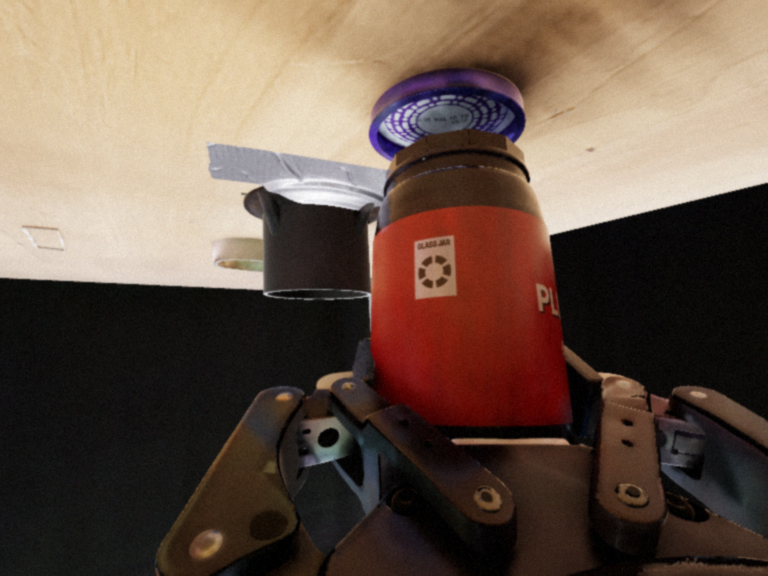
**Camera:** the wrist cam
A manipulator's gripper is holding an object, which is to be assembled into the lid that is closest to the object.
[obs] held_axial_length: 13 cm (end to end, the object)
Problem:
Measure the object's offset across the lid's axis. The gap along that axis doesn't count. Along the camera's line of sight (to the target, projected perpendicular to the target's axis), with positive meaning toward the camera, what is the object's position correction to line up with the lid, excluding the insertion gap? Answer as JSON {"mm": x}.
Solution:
{"mm": 5.2}
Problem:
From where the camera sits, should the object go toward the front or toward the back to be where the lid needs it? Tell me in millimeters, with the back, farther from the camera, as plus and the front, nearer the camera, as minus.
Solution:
-5.2 mm
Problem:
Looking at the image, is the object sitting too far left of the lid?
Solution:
No
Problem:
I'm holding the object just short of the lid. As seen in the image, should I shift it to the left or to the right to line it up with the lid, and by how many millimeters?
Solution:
To the left, 3.1 mm
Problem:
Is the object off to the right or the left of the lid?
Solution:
It's off to the right.
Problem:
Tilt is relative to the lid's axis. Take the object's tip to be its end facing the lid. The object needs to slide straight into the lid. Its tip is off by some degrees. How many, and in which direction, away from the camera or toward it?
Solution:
9 degrees, away from the camera.
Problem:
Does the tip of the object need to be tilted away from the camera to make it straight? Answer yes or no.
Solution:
no
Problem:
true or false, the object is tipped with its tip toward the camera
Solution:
false
